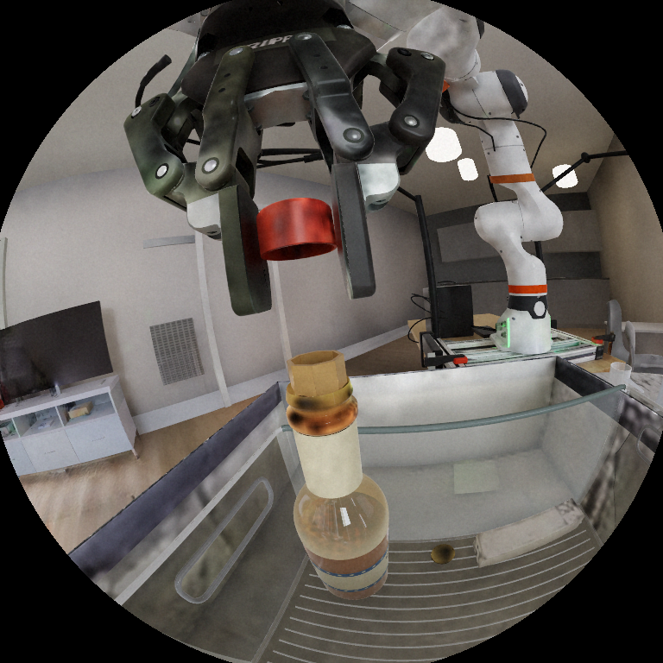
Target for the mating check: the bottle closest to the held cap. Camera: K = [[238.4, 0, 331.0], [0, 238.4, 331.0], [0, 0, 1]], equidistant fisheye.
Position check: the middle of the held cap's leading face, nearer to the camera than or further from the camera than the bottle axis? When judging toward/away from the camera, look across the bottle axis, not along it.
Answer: Nearer

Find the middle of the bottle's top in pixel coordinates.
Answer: (314, 357)

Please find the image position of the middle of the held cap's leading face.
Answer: (299, 252)

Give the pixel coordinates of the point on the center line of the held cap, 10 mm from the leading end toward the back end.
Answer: (295, 223)

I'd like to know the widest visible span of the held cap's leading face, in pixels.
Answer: 77

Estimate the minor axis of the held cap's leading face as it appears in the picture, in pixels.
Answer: 16

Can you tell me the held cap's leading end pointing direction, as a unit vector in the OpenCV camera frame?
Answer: [0.13, 0.98, 0.15]

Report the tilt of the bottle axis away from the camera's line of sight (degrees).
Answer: 76

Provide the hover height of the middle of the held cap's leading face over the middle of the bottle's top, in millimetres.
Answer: 34.8

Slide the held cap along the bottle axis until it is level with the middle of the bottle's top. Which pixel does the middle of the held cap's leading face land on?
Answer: (314, 360)
